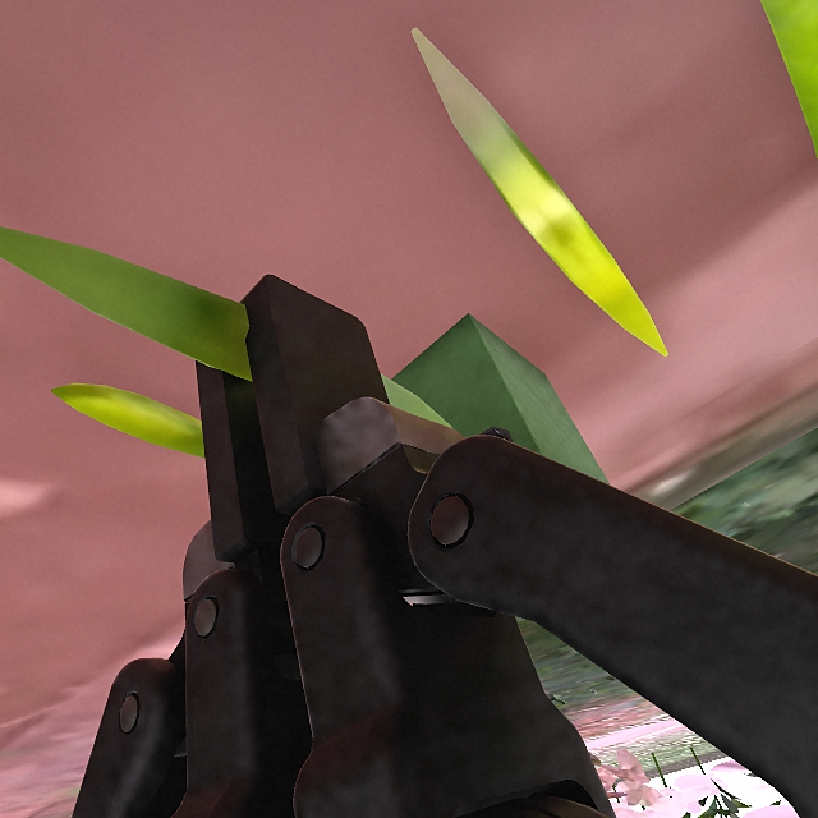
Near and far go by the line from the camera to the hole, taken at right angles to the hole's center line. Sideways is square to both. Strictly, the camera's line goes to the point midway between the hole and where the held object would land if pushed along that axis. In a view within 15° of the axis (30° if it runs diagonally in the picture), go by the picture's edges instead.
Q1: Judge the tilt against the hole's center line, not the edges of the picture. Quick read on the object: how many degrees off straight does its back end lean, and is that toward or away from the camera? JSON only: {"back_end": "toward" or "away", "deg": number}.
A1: {"back_end": "toward", "deg": 5}

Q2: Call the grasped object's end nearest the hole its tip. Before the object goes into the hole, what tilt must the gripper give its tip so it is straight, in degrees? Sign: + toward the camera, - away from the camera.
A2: +5°

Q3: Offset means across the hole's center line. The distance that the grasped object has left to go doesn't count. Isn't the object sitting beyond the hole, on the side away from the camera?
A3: No

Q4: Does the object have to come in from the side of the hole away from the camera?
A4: No

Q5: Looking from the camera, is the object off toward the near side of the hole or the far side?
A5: Near side

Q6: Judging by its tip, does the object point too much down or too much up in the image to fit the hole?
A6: up
